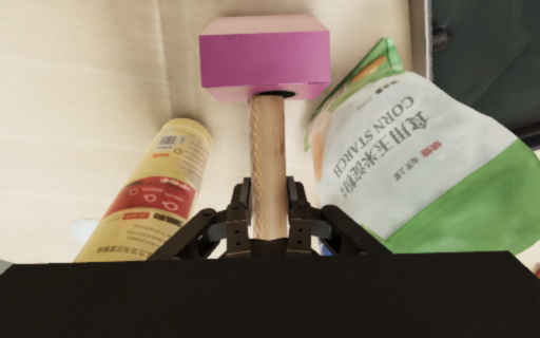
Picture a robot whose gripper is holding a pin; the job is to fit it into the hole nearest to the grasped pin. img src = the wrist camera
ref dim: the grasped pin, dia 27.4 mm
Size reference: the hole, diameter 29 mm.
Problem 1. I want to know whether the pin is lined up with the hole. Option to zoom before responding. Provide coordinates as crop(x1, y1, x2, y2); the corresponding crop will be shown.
crop(160, 50, 340, 230)
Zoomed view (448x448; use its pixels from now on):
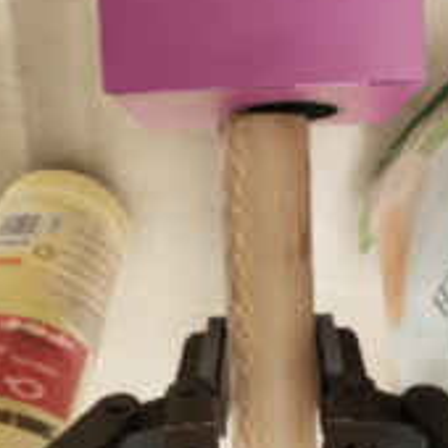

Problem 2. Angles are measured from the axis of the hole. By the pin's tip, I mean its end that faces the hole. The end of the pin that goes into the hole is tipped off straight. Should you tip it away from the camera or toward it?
away

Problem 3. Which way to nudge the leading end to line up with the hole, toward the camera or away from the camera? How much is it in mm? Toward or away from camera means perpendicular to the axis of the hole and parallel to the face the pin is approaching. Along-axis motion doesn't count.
Hard to tell from this view: somewhere between 4.0 mm toward and 12.0 mm away. A closer look or another angle would help.

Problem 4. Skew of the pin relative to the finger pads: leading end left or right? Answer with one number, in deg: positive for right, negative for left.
-0.1
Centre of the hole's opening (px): [289, 113]
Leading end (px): [263, 118]
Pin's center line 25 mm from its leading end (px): [266, 202]
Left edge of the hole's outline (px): [240, 114]
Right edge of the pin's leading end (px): [309, 116]
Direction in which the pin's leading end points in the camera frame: [-0.03, -0.99, -0.14]
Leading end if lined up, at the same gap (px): [289, 117]
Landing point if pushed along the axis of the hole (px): [263, 113]
